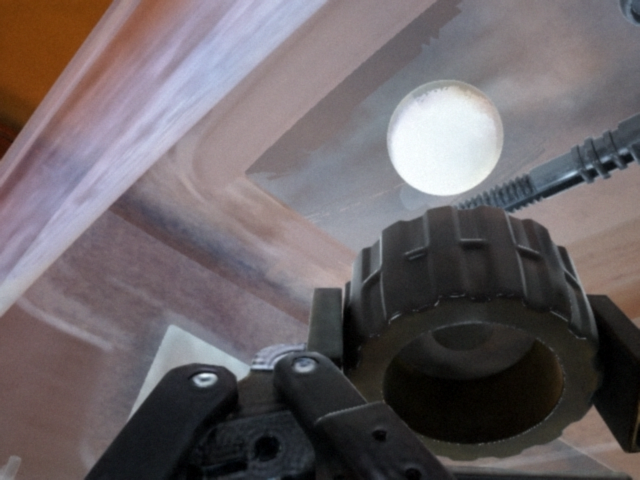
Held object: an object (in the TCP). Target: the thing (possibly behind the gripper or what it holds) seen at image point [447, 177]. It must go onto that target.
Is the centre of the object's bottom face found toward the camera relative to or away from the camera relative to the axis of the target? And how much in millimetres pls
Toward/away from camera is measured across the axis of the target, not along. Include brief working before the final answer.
Leading end at [457, 297], target at [447, 177]
Gap along the axis ≈ 39.8 mm
Pushed straight on, it lands at [449, 193]
Its miss has a component of 15.9 px away from the camera
Scale that way ≈ 2.32 px/mm
Offset = 15.9 / 2.32 = 6.9 mm
Answer: 6.9 mm away

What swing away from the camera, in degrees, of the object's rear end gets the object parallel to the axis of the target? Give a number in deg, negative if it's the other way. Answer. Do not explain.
14

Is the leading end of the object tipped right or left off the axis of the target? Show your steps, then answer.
Leading end at [457, 297]
30 mm back along its center line: [470, 383]
If it were straight, that would be at [465, 401]
The difference has a component of 6.3 px right
At about 4.37 px/mm, that's 6.3 / 4.37 = 1.4 mm
Its rear end leans asin(1.4 / 30) = 3° that way, so its leading end points left
Answer: Left

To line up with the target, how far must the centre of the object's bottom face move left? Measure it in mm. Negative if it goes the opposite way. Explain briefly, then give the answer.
Leading end at [457, 297], target at [447, 177]
Gap along the axis ≈ 39.8 mm
Pushed straight on, it lands at [449, 193]
Its miss has a component of 0.7 px right
Scale that way ≈ 3.32 px/mm
Offset = 0.7 / 3.32 = 0.2 mm
Answer: 0.2
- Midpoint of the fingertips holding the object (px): [451, 319]
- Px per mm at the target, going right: 3.4
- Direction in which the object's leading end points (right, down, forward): [0.08, -0.58, 0.81]
